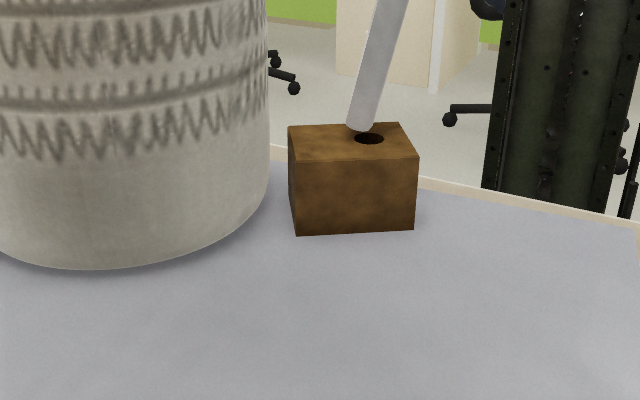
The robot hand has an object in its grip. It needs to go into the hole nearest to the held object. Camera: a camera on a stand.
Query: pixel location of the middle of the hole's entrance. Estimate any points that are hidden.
[369, 138]
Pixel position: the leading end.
[357, 126]
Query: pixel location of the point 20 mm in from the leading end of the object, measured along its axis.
[376, 59]
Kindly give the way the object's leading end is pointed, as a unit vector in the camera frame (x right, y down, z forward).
[-0.22, 0.83, 0.51]
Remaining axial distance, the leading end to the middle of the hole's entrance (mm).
3.1 mm
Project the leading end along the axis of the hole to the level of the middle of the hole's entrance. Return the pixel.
[356, 137]
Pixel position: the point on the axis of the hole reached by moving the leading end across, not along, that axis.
[369, 128]
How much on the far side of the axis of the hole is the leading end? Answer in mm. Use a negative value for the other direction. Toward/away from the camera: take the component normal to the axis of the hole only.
0.7
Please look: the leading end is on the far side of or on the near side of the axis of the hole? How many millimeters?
0.7 mm to the far side
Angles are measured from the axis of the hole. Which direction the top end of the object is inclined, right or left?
It is inclined to the right.
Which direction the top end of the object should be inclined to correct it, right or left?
It should be inclined to the left.
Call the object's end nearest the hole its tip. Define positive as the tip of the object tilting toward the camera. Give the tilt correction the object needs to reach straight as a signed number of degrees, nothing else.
3
